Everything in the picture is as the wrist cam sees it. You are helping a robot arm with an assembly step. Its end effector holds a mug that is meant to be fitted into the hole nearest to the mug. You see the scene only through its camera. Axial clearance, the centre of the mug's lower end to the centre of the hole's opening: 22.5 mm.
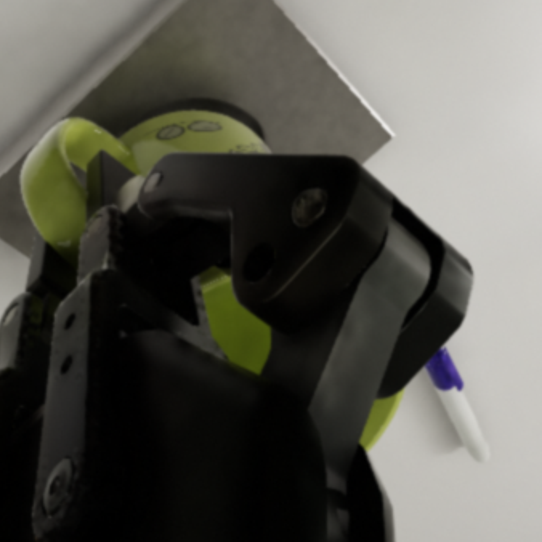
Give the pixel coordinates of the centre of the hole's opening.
[187, 182]
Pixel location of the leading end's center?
[183, 201]
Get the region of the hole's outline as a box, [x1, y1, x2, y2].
[94, 97, 274, 258]
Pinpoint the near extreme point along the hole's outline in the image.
[156, 106]
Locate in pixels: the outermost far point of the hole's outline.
[215, 249]
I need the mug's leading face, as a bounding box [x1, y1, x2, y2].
[83, 109, 277, 284]
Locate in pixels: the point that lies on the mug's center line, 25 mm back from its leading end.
[198, 237]
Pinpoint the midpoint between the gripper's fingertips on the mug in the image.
[97, 198]
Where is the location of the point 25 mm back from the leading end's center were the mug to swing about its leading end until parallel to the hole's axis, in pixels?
[199, 240]
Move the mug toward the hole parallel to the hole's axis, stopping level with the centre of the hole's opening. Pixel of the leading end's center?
[171, 171]
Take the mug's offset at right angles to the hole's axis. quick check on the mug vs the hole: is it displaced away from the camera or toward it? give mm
toward the camera, 8.7 mm
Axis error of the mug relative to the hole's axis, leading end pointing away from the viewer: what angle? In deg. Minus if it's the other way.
3
